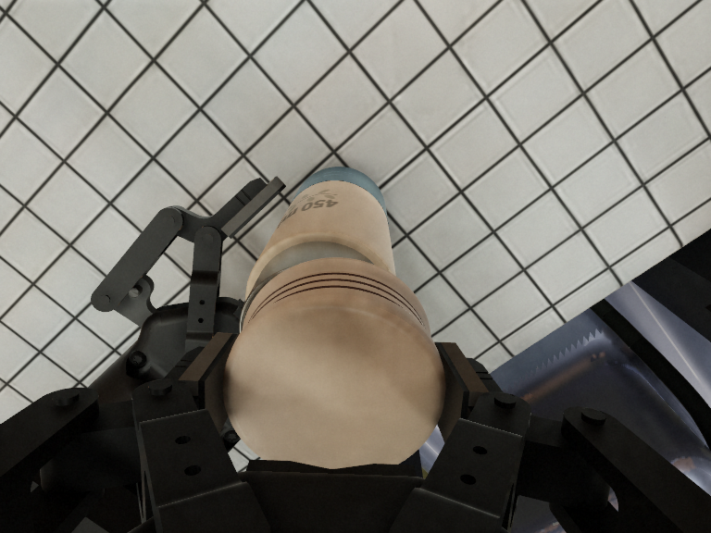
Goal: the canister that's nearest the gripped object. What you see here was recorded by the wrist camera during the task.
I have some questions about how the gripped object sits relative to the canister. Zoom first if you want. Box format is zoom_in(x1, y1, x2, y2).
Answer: zoom_in(200, 190, 530, 520)
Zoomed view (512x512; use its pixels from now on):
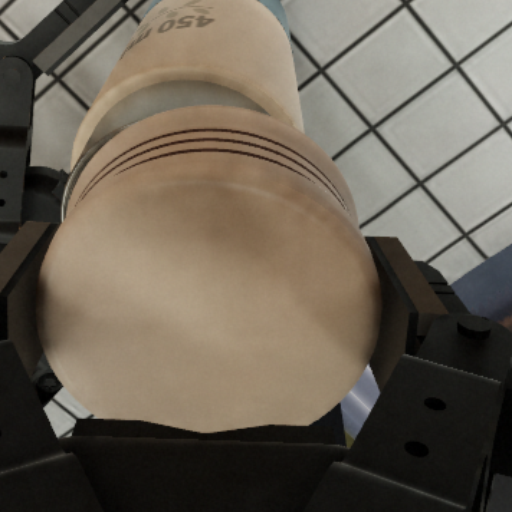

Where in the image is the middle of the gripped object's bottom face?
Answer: (212, 238)

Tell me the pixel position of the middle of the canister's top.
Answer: (180, 227)

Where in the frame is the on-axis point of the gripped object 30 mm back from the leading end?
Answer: (209, 326)

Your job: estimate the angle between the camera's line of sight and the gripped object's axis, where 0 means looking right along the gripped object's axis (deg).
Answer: 32 deg

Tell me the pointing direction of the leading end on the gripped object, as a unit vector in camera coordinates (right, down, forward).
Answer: [-0.02, -0.38, 0.92]

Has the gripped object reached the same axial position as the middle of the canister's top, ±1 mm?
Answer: No

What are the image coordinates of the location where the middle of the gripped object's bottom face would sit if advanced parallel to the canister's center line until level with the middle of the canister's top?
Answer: (214, 219)

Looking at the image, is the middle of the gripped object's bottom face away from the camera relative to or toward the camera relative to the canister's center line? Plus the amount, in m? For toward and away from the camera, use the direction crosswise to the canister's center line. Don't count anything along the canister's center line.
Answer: Toward, 0.0034 m

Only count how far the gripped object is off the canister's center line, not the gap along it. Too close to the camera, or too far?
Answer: Too close.

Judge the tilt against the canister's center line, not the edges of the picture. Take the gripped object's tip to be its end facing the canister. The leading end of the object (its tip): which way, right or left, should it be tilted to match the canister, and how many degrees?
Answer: Right, 2°

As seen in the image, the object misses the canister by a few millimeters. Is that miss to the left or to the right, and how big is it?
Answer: To the right, 7.6 mm

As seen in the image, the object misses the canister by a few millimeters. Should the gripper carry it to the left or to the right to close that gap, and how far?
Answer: To the left, 7.6 mm
